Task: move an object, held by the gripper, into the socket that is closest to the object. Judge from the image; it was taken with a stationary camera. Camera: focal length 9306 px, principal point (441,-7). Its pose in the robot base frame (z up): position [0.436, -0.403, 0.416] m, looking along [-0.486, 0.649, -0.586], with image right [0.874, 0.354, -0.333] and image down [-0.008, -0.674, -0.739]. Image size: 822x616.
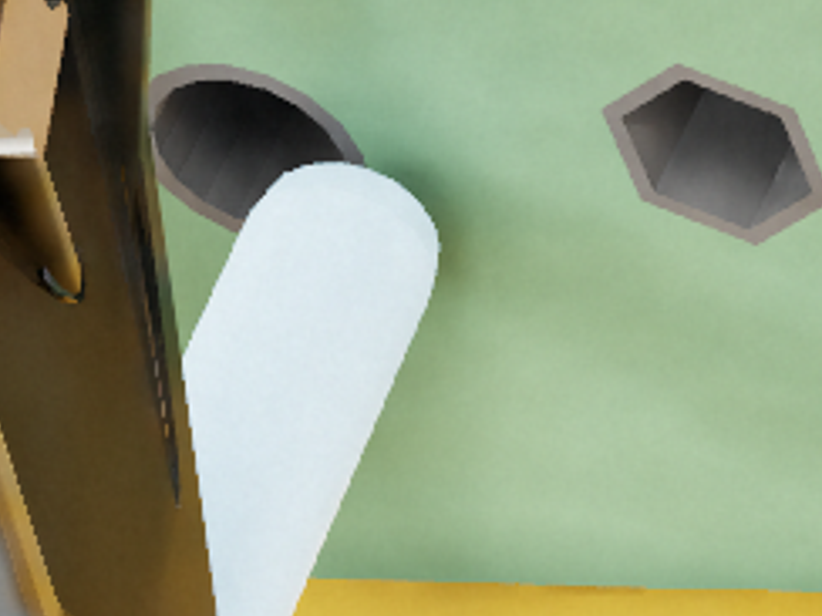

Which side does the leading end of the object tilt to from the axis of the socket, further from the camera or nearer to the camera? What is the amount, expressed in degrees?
further, 2 degrees
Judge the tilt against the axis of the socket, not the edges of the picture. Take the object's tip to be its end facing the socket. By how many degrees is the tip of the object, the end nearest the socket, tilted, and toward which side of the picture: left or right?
3° to the left
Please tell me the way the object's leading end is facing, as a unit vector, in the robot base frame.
[-0.05, 1.00, 0.01]
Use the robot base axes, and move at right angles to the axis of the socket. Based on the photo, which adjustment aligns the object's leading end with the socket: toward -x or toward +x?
-x
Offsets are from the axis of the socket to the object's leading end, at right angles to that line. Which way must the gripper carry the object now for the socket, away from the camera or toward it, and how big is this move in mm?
Away from the camera, 3.7 mm.
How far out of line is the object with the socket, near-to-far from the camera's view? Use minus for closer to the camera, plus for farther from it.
-3.7 mm
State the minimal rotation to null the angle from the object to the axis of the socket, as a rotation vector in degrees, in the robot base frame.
[0, 0, -3]
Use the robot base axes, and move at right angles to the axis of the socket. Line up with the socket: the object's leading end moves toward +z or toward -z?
+z
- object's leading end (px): (356,218)
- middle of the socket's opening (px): (250,154)
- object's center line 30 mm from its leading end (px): (213,537)
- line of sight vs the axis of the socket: 51 degrees
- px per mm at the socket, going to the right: 14.7
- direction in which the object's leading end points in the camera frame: [0.30, -0.68, 0.67]
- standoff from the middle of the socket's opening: 3.7 mm
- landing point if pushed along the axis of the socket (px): (375,181)
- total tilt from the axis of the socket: 3 degrees
